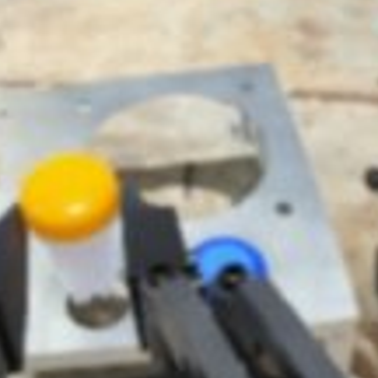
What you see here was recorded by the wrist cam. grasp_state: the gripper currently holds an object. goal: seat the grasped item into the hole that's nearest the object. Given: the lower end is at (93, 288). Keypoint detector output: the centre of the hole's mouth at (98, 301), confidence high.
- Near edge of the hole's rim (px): (104, 328)
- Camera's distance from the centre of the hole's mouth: 21.8 cm
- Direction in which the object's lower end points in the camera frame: [0.15, 0.70, 0.70]
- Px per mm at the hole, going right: 3.1
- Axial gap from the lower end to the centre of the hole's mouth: 3 mm
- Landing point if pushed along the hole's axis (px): (94, 293)
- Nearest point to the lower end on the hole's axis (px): (97, 296)
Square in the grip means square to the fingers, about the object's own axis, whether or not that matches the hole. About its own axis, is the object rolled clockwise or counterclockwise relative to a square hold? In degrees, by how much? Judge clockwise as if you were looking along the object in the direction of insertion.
Counterclockwise, 7.8°
